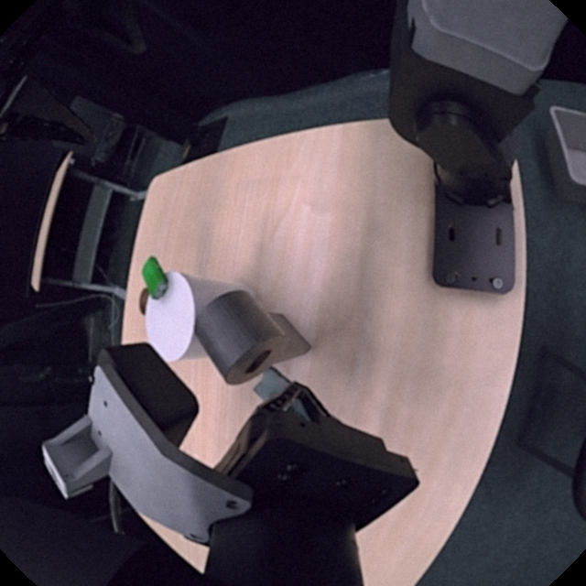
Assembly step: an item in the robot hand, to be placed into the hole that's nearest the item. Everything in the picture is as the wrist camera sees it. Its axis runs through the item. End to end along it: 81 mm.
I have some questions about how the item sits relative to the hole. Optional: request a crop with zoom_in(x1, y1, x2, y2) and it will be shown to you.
zoom_in(220, 340, 330, 450)
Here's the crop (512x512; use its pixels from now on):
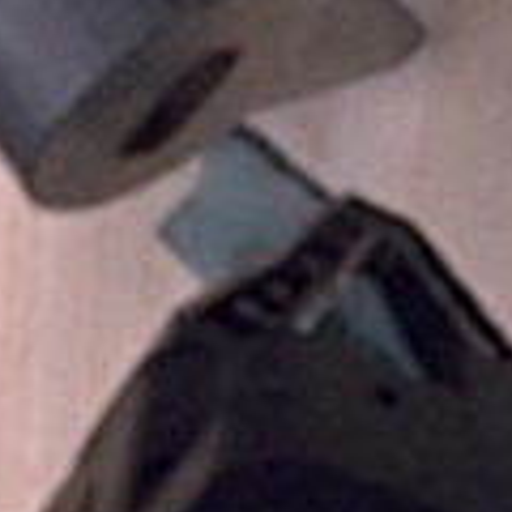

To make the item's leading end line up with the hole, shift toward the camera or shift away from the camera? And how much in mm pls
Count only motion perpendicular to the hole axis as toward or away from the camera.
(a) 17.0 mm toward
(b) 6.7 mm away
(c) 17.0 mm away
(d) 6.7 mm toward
d

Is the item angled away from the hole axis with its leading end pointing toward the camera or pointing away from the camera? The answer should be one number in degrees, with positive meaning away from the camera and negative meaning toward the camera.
0.8

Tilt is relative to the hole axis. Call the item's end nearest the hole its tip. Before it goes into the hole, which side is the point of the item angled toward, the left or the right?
It's angled toward the left.

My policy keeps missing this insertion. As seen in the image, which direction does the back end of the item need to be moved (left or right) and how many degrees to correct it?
Left, 9.6 degrees

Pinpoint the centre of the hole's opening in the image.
x=179, y=105

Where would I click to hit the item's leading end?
x=200, y=179

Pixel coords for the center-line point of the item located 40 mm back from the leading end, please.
x=392, y=347

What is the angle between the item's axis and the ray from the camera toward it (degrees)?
73.1 deg

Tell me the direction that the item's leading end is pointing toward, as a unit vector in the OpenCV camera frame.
[-0.74, -0.54, 0.40]

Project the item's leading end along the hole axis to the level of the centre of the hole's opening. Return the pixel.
x=165, y=133
